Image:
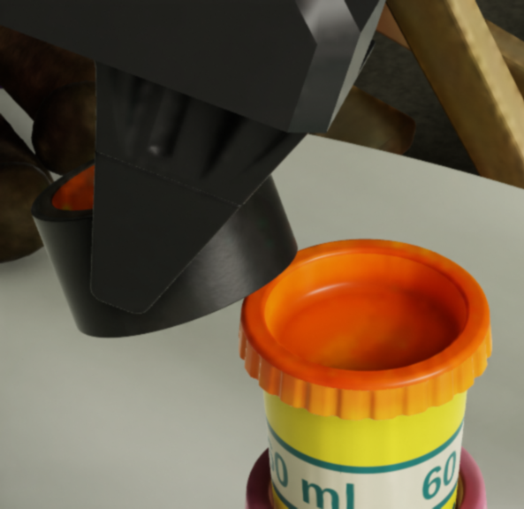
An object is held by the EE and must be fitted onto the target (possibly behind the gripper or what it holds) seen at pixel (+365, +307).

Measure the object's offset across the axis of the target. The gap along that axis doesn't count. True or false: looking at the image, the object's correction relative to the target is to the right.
True
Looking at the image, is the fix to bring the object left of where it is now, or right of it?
The fix is to bring it right.
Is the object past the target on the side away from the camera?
No
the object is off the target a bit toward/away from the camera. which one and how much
toward, 9 mm
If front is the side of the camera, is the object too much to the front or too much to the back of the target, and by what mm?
Too much to the front, 9 mm.
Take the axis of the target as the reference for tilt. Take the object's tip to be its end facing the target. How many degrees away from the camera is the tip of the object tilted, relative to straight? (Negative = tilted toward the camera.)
-18°
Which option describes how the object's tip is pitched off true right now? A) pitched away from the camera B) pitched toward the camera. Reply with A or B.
B
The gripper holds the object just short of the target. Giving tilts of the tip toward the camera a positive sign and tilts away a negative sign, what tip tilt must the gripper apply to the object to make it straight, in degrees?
-18°
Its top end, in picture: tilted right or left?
left
